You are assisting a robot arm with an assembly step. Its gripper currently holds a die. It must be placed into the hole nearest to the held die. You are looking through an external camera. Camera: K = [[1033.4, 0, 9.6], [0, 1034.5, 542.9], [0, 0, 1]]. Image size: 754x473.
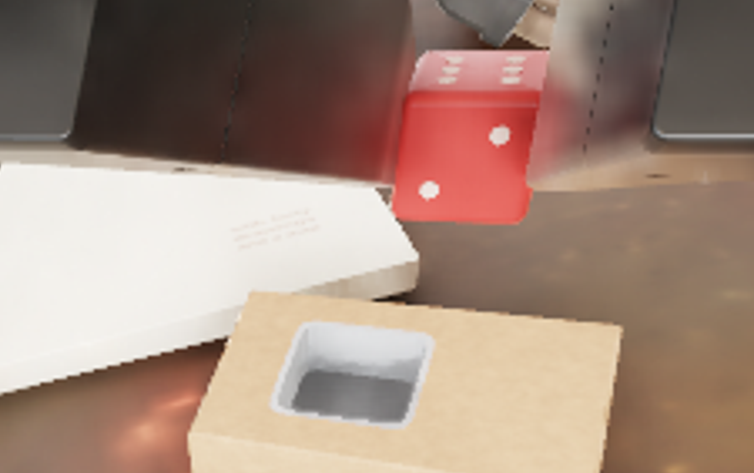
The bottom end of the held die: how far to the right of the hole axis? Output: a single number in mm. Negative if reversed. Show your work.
Lower end at (461, 198), hole at (352, 372)
Gap along the axis ≈ 24.8 mm
Pushed straight in, it lands at (439, 360)
Its miss has a component of 86.2 px to the right
Scale that way ≈ 8.01 px/mm
Offset = 86.2 / 8.01 = 10.8 mm
Answer: 10.8
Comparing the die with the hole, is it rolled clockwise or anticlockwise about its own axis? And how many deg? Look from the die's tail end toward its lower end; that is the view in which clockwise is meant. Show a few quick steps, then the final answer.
Across its lower end, its midline runs from (396, 196) to (529, 201)
Matched to the hole, that would run from (397, 195) to (529, 202)
So it's rolled about 2° anticlockwise
Answer: Anticlockwise, 2°
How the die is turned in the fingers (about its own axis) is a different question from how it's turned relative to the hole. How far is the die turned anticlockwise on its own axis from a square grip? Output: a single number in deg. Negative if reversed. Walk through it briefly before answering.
Across its lower end, its midline runs from (396, 196) to (529, 201)
Square in the fingers, that would run from (397, 194) to (529, 202)
So it's rolled about 2° anticlockwise
Answer: 2
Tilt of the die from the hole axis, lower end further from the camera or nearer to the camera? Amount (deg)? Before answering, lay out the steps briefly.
If it were straight, the die would be seen about 55° from end-on
It's seen about 66° from end-on
Its tail end leans 66 - 55 = 11° further from the camera, so its lower end points nearer to the camera
Answer: Nearer, 11°
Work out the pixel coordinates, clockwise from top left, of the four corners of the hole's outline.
(305, 324), (429, 337), (404, 426), (273, 407)
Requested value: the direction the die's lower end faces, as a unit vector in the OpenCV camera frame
[0.14, 0.74, 0.66]
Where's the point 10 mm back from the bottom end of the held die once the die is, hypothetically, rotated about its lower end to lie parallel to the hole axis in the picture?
(472, 117)
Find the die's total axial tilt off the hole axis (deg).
11°
